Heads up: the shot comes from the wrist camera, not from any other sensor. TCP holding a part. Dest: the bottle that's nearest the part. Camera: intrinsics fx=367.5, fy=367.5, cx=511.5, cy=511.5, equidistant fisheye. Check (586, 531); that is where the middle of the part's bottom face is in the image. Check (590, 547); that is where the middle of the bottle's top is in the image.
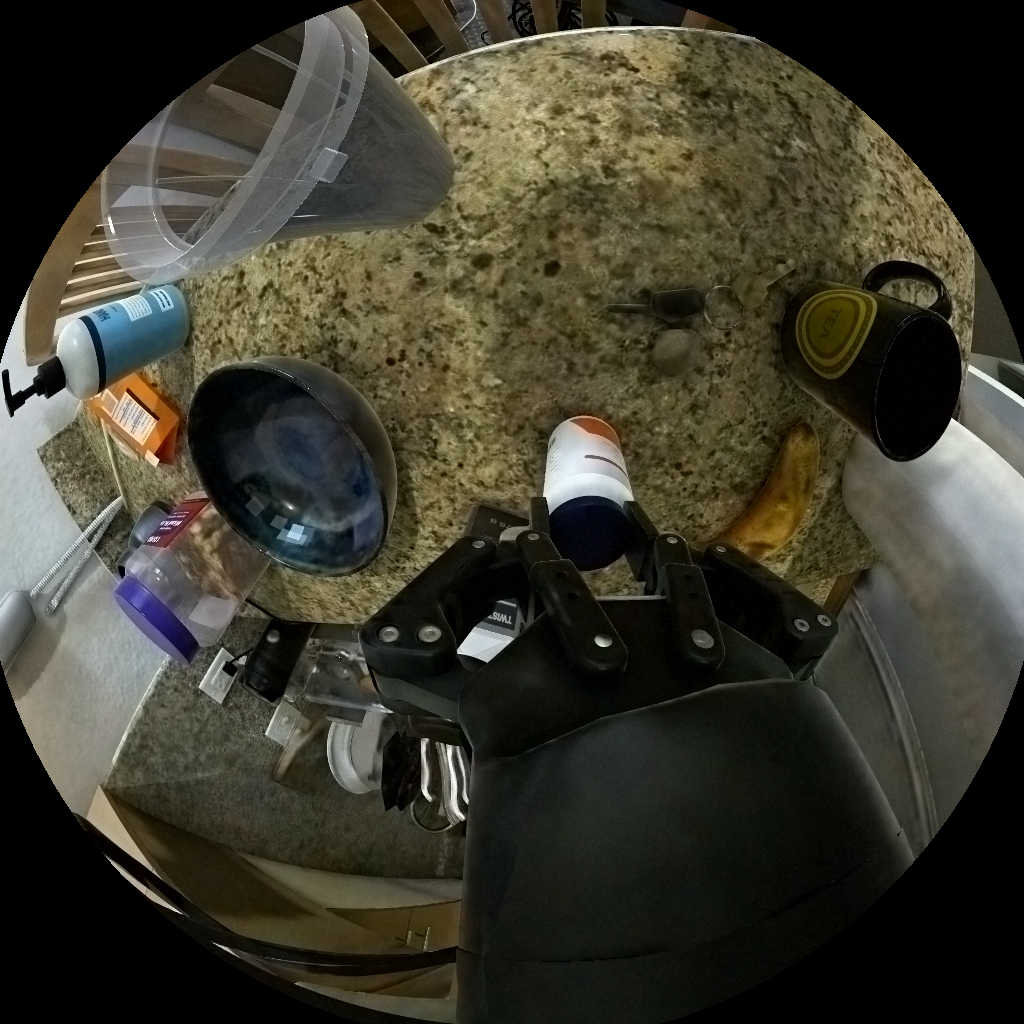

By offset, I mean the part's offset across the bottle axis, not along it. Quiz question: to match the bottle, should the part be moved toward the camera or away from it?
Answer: Away from it

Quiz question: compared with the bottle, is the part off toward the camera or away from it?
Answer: Toward it

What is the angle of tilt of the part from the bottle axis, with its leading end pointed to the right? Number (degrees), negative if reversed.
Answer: -5

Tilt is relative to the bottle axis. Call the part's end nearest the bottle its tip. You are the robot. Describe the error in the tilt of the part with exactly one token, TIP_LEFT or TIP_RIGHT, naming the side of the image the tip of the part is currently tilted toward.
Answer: TIP_LEFT

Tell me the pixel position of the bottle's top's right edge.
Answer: (625, 545)

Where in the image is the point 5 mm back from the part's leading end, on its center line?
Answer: (588, 538)

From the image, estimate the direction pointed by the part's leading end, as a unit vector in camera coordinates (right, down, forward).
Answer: [0.03, -0.59, 0.80]

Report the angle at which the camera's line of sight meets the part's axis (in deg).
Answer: 40

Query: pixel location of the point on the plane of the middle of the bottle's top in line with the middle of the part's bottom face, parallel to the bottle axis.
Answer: (586, 526)
